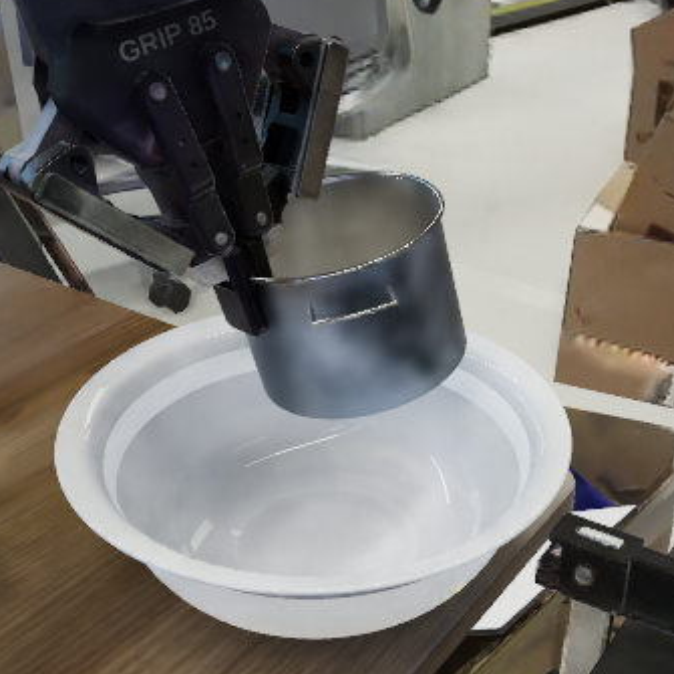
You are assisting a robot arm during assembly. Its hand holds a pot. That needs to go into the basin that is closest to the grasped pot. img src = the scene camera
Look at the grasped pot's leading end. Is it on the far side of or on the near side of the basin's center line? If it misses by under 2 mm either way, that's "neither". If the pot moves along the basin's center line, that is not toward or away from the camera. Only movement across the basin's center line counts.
far side

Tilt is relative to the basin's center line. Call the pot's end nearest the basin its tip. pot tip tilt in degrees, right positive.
13

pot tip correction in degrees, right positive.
-13

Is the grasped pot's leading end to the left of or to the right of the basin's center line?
right

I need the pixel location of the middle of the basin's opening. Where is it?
[327, 425]

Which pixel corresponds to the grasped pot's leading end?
[365, 359]

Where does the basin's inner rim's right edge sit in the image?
[558, 421]

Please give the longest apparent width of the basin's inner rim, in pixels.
482

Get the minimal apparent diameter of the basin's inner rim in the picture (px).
266

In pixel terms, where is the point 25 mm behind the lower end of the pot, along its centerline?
[351, 310]

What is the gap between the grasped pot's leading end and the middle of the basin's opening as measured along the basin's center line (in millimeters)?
14.4

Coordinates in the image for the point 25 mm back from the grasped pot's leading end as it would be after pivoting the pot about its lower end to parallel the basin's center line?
[365, 308]

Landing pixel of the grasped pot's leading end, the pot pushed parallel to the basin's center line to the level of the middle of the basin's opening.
[365, 388]

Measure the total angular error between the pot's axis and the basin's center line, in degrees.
13
